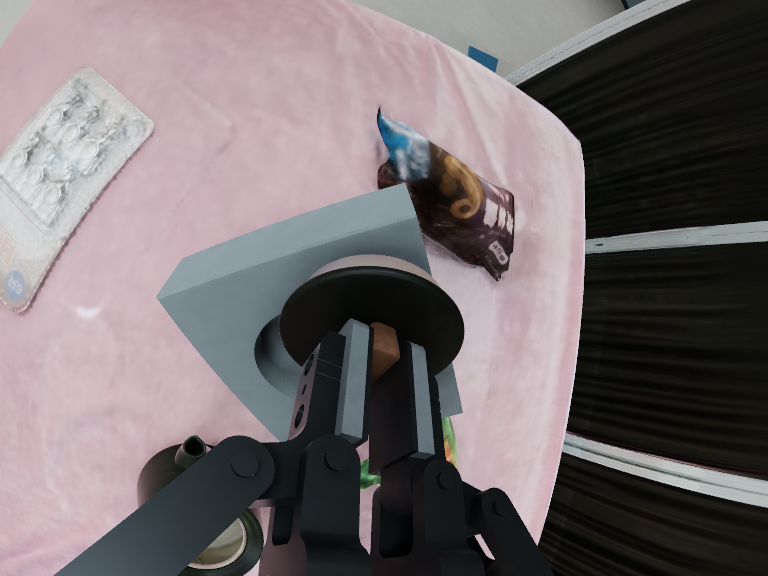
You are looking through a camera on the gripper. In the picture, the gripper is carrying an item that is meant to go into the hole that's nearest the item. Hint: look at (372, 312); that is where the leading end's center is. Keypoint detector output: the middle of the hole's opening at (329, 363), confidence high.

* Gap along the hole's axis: 7 mm
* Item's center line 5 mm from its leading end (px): (371, 322)

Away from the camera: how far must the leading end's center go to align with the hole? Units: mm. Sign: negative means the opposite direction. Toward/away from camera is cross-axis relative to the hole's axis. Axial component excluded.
+35

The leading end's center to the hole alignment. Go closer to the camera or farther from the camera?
Farther
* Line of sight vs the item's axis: 47 degrees
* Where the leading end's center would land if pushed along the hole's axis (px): (371, 299)
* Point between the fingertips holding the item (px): (371, 366)

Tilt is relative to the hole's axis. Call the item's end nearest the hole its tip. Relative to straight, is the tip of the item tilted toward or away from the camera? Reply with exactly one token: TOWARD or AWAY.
TOWARD

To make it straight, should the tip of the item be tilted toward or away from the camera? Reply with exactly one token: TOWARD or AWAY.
AWAY
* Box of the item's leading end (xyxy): [299, 253, 446, 356]
